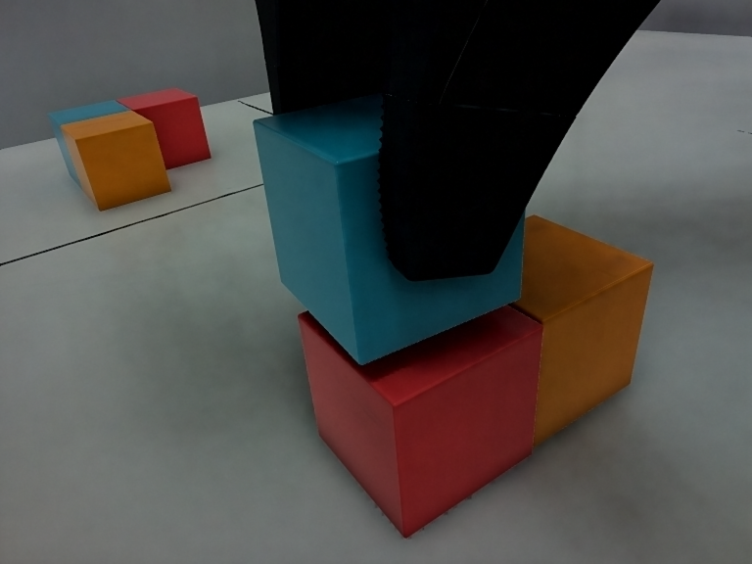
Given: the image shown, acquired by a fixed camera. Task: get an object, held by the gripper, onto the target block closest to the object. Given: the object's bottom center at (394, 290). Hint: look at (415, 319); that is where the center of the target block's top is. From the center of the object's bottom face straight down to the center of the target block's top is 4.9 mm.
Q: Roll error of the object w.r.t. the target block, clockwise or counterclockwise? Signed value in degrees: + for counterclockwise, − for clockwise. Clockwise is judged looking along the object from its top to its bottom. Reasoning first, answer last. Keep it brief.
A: Across its bottom, its midline runs from (315, 320) to (463, 264)
Matched to the target block, that would run from (318, 322) to (460, 262)
So it's rolled about 4° clockwise
Answer: -4
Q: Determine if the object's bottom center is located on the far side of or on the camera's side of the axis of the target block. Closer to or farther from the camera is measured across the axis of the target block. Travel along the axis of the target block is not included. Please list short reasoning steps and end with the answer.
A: Bottom at (394, 290), target block at (415, 319)
Gap along the axis ≈ 4.9 mm
Pushed straight on, it lands at (395, 308)
Its miss has a component of 11.9 px away from the camera
Scale that way ≈ 2.44 px/mm
Offset = 11.9 / 2.44 = 4.9 mm
Answer: Far side
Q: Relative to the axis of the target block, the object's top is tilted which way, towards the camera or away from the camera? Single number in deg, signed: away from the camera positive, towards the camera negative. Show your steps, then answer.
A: If it were straight, the object would be seen about 58° from end-on
It's seen about 59° from end-on
Its top leans 59 - 58 = 1° away from the camera, so its bottom points towards the camera
Answer: 1
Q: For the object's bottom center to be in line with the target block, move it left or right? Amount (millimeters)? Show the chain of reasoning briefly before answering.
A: Bottom at (394, 290), target block at (415, 319)
Gap along the axis ≈ 4.9 mm
Pushed straight on, it lands at (395, 308)
Its miss has a component of 18.9 px left
Scale that way ≈ 4.35 px/mm
Offset = 18.9 / 4.35 = 4.3 mm
Answer: 4.3 mm right
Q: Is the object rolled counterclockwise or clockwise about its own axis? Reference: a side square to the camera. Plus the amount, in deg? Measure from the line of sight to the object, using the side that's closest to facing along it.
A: 30 deg counterclockwise
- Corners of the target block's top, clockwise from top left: (294, 314), (429, 258), (546, 324), (394, 407)
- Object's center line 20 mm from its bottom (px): (388, 209)
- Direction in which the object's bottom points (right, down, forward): [0.08, 0.87, 0.49]
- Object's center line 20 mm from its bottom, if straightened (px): (388, 210)
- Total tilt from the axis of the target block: 1 deg
